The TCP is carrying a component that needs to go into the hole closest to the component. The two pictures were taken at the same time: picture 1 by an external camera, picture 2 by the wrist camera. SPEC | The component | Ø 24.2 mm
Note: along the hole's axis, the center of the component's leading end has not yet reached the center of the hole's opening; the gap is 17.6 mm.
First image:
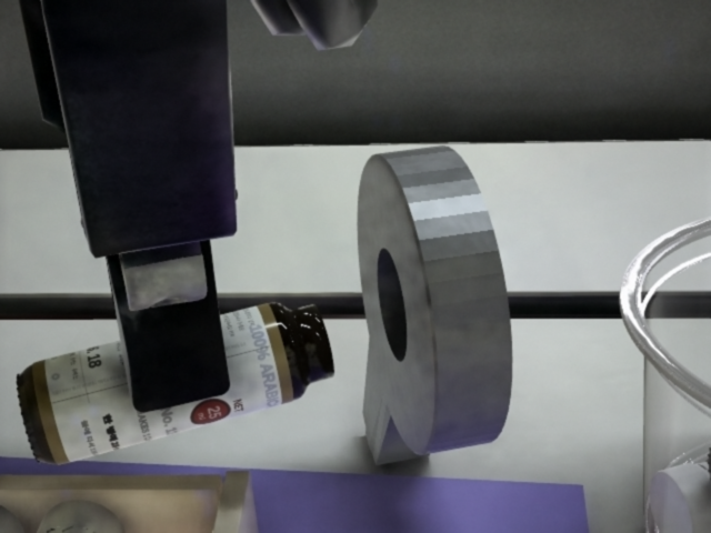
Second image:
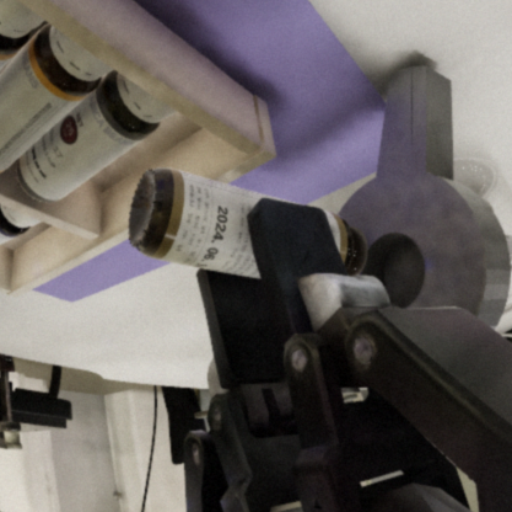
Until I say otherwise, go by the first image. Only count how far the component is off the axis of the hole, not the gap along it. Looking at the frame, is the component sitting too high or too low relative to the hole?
Too low
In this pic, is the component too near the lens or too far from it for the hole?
Too far
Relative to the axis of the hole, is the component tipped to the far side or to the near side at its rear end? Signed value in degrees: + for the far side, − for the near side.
-1
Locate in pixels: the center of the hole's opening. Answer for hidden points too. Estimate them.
[391, 304]
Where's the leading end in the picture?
[323, 340]
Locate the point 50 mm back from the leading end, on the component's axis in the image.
[116, 395]
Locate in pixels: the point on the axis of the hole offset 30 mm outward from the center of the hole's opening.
[269, 323]
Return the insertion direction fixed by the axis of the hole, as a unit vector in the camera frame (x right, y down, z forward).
[0.97, -0.14, 0.18]
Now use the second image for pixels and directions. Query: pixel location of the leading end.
[348, 253]
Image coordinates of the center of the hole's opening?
[391, 272]
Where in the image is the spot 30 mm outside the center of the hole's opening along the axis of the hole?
[328, 265]
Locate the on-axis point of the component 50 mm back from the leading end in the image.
[209, 225]
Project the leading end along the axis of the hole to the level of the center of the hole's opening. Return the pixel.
[383, 258]
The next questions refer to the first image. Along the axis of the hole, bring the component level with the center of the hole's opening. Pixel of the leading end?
[393, 329]
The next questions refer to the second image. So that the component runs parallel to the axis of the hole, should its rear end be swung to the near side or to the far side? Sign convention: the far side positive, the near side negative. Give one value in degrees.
-5
